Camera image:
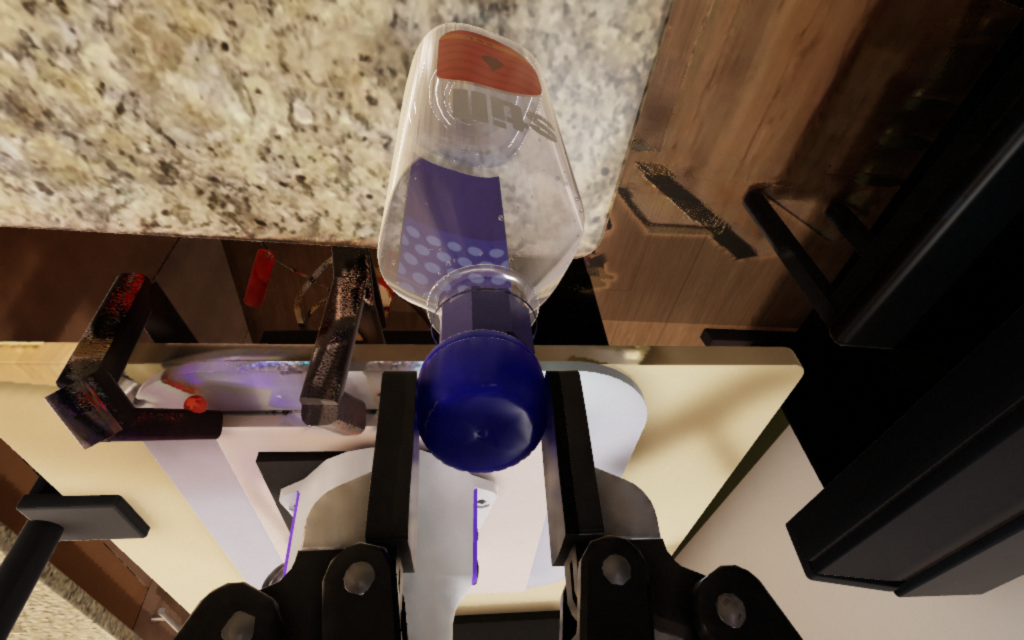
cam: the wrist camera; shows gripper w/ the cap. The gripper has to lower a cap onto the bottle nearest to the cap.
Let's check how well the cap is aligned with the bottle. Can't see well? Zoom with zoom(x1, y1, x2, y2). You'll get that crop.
zoom(330, 250, 580, 500)
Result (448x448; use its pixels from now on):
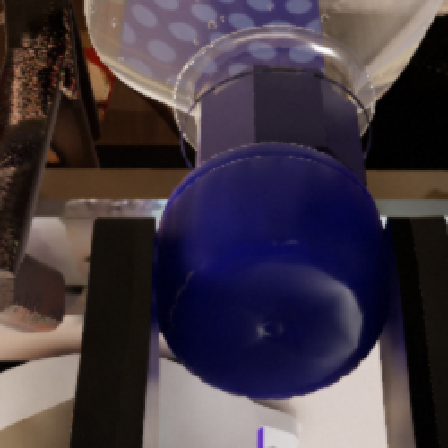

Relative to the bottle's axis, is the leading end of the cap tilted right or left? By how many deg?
Left, 0.8 degrees

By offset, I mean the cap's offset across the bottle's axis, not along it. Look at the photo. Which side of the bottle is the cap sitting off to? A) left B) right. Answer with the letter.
A

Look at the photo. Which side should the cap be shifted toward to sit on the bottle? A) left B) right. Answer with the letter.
B

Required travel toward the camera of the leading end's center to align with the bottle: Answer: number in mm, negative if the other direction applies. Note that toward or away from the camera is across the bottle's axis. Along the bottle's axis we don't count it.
-2

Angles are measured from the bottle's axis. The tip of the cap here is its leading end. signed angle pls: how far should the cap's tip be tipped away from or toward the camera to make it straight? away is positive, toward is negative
-14.3°

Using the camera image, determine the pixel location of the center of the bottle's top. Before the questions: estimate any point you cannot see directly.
(279, 201)

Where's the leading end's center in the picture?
(269, 230)

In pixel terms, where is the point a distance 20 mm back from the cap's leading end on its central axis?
(275, 326)

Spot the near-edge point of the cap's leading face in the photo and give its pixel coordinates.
(264, 137)

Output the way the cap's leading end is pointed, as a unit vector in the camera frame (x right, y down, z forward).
[-0.09, -0.51, 0.86]

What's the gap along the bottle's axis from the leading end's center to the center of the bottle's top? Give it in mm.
7 mm

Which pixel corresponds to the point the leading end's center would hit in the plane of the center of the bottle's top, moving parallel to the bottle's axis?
(268, 193)
